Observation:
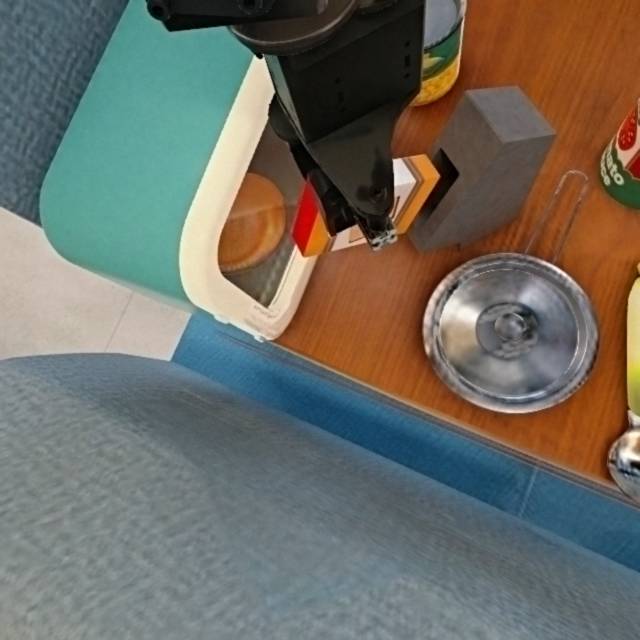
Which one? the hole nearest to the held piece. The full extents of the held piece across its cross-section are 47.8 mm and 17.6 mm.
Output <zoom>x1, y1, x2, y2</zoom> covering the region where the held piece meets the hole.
<zoom>250, 100, 490, 340</zoom>
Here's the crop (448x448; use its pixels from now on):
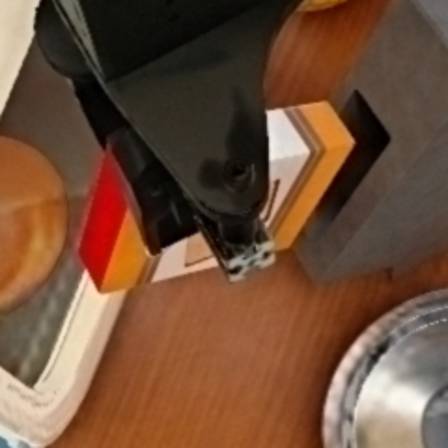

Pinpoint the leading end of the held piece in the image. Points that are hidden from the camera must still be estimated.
[309, 178]

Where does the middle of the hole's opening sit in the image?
[333, 172]

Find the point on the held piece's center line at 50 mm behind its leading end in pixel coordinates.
[172, 208]

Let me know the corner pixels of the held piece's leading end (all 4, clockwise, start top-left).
[328, 98], [359, 142], [291, 248], [267, 208]

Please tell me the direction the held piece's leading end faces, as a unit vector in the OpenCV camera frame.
[0.88, -0.28, 0.38]

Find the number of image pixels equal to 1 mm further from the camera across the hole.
2.1

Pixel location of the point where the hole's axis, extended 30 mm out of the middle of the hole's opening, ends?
[258, 188]

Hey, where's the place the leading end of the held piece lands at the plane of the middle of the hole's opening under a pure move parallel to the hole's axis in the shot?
[339, 172]

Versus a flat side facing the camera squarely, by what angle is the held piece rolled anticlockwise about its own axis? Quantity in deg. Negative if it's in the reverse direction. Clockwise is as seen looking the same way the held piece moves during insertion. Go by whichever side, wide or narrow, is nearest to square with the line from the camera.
36

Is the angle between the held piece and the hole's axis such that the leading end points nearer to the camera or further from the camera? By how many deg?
Nearer, 1 deg

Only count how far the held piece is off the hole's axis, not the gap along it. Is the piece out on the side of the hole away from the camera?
No

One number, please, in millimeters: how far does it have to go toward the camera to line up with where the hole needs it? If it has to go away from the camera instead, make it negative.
-2.5 mm
